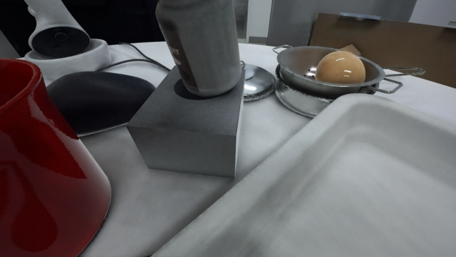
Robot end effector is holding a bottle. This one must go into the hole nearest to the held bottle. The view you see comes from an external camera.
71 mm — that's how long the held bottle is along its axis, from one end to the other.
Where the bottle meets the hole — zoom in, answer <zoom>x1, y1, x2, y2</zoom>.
<zoom>160, 0, 310, 150</zoom>
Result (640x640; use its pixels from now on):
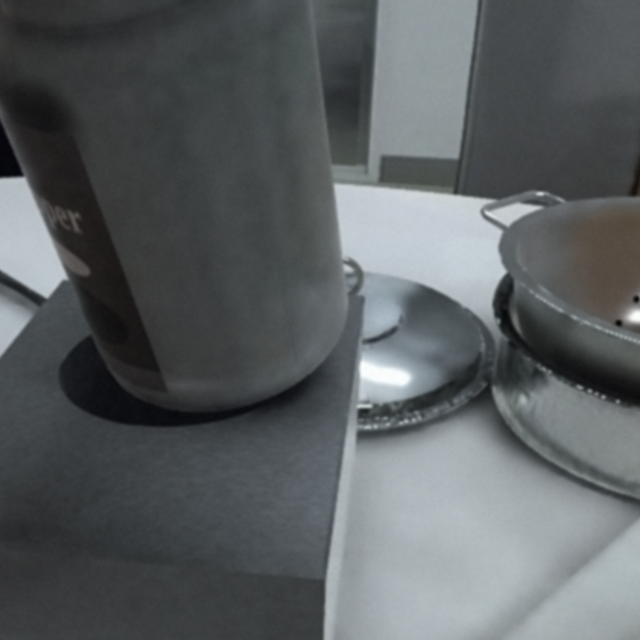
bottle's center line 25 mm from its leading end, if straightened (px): [217, 181]
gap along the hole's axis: 5.8 mm
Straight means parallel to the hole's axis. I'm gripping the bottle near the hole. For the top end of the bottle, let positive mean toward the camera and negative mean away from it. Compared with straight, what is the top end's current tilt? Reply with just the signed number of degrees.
13.4
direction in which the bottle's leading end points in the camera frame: [0.13, 0.53, 0.84]
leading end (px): [227, 329]
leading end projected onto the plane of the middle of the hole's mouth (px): [228, 358]
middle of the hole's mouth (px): [184, 360]
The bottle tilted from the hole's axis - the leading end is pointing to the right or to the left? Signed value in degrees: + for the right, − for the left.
9.0
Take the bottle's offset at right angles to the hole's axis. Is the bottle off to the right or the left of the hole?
It's off to the right.
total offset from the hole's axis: 8.2 mm
